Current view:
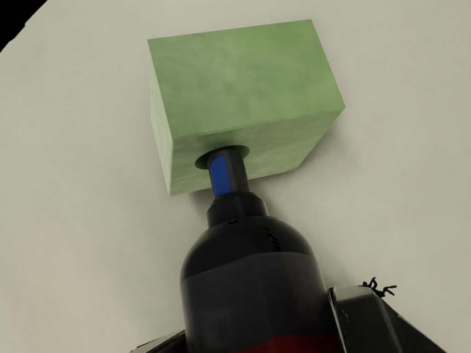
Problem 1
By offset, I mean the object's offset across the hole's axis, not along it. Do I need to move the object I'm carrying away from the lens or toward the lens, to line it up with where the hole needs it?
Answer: I need to move it away from the lens.
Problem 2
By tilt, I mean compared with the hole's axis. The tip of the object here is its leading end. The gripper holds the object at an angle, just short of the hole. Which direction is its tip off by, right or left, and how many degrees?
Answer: Right, 3 degrees
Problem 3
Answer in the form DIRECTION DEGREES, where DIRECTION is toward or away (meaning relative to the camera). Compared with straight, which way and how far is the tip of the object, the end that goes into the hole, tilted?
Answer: away 12
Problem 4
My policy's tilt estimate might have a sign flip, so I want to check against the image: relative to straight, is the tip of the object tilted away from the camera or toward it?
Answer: The tip is tilted away from the camera.
